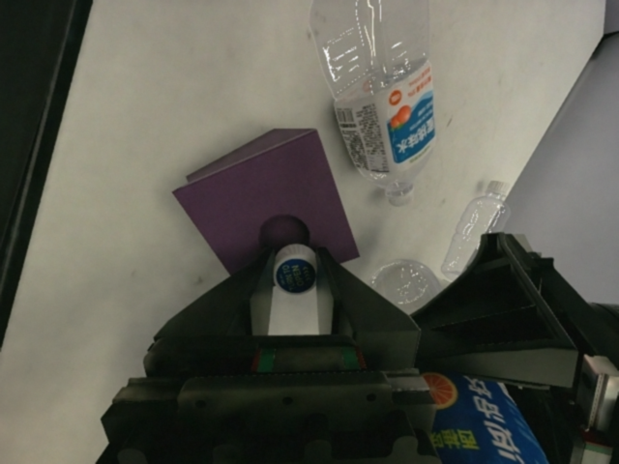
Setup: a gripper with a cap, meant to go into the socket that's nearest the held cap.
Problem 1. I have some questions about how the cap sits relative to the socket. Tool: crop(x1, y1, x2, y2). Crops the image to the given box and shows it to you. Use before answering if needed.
crop(210, 150, 370, 310)
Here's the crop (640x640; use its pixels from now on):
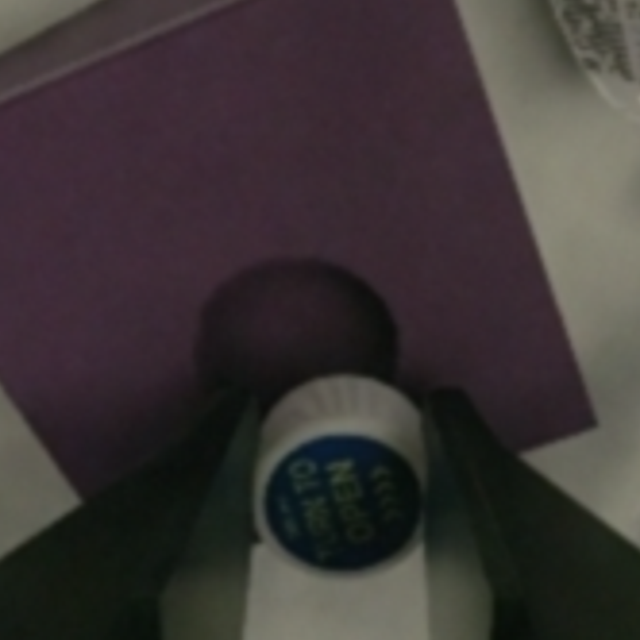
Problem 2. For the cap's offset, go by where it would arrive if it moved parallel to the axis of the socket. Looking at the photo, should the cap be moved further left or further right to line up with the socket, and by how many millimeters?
Further left, 9.2 mm
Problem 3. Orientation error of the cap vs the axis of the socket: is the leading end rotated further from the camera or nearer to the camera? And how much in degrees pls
6 deg further
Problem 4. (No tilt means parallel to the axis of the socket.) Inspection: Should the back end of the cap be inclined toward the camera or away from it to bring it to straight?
The back end should be inclined 6° away from the camera.
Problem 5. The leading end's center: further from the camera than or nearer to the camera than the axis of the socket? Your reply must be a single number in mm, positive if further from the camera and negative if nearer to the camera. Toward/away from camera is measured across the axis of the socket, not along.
17.3
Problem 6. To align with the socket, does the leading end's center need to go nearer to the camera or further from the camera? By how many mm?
17.3 mm nearer
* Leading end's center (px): (344,455)
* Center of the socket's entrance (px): (296,352)
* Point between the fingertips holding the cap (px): (342,462)
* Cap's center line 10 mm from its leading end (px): (344,485)
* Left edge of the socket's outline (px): (192,346)
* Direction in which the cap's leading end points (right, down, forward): [-0.05, -0.35, 0.93]
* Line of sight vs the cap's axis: 29 deg
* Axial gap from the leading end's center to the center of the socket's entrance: 4.1 mm
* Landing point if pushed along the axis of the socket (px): (344,441)
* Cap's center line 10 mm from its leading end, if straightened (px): (344,490)
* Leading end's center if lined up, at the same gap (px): (295,364)
